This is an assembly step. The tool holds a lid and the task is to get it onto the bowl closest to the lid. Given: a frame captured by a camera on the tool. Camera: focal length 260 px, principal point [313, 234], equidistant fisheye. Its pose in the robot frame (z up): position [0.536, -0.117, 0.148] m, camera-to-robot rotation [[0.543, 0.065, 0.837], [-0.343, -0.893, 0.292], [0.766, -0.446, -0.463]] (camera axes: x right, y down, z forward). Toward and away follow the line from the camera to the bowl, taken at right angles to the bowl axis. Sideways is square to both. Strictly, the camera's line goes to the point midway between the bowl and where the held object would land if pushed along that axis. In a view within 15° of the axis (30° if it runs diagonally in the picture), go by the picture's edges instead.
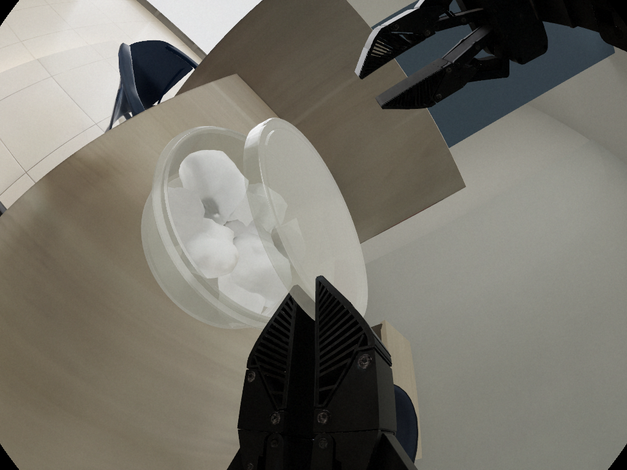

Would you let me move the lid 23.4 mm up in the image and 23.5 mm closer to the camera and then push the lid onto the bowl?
No. Tilt the lid's back end 9 degrees up in the image and 6 degrees closer to the camera, pivoting on its leading end. Then make that move, and push it straight on.
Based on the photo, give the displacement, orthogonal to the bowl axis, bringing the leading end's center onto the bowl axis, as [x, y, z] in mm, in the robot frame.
[-31.4, 10.7, 0.0]
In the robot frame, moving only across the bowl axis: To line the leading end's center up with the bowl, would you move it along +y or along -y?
+y
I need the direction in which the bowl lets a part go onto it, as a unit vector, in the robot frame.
[0.00, 0.00, -1.00]
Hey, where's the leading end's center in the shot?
[315, 220]
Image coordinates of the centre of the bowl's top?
[266, 212]
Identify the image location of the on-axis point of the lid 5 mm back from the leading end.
[321, 218]
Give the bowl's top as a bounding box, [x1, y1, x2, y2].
[163, 126, 333, 323]
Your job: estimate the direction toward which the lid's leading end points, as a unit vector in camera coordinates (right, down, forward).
[-0.87, 0.35, 0.35]
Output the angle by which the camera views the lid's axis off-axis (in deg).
71 degrees
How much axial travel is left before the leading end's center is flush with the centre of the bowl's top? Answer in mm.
15.2 mm
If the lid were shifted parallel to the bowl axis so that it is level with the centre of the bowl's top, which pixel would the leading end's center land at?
[299, 230]
